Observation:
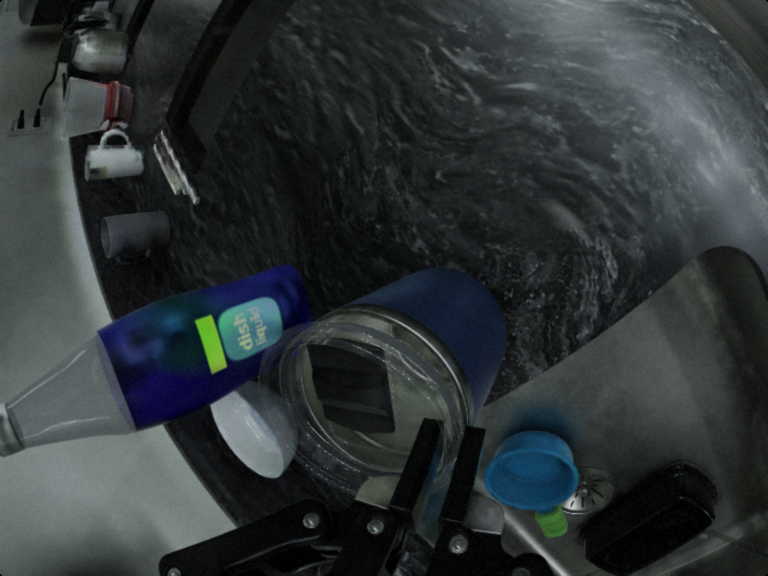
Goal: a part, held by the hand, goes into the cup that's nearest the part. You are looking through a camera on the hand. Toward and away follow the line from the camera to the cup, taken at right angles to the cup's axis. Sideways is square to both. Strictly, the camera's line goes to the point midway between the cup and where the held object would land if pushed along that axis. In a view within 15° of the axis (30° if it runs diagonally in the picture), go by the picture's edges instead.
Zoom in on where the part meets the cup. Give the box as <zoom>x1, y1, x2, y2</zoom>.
<zoom>200, 236, 540, 576</zoom>
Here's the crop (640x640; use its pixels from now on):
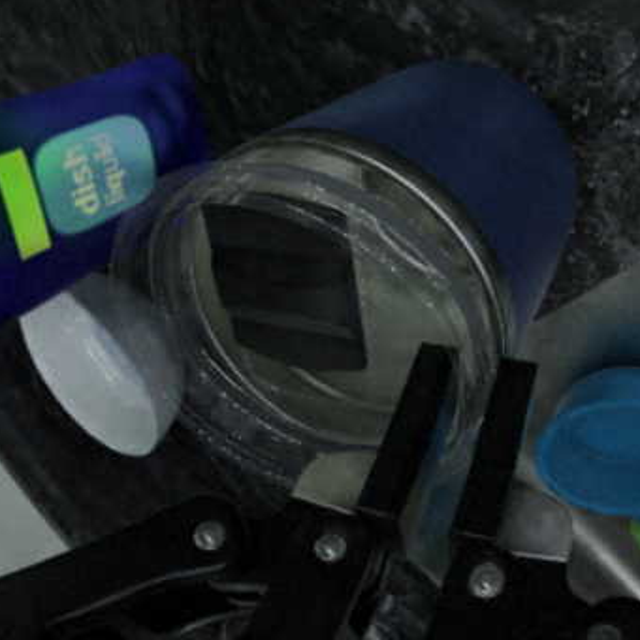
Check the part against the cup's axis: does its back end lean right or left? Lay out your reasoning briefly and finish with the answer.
Leading end at [310, 320]
10 mm back along its center line: [291, 347]
If it were straight, that would be at [286, 343]
The difference has a component of 6.5 px right
At about 4.68 px/mm, that's 6.5 / 4.68 = 1.4 mm
Its back end leans asin(1.4 / 10) = 8° that way, so its leading end points left
So: Right
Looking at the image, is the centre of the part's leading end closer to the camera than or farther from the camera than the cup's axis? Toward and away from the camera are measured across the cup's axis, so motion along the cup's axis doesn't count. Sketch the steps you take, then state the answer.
Leading end at [310, 320], cup at [321, 317]
Gap along the axis ≈ 6.8 mm
Pushed straight in, it lands at [326, 305]
Its miss has a component of 11.7 px closer to the camera
Scale that way ≈ 2.97 px/mm
Offset = 11.7 / 2.97 = 3.9 mm
So: Closer
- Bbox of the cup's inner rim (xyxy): [187, 151, 491, 449]
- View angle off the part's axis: 48 degrees
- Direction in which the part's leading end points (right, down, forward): [0.38, -0.32, 0.87]
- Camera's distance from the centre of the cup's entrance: 15.0 cm
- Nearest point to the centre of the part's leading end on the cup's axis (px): [306, 332]
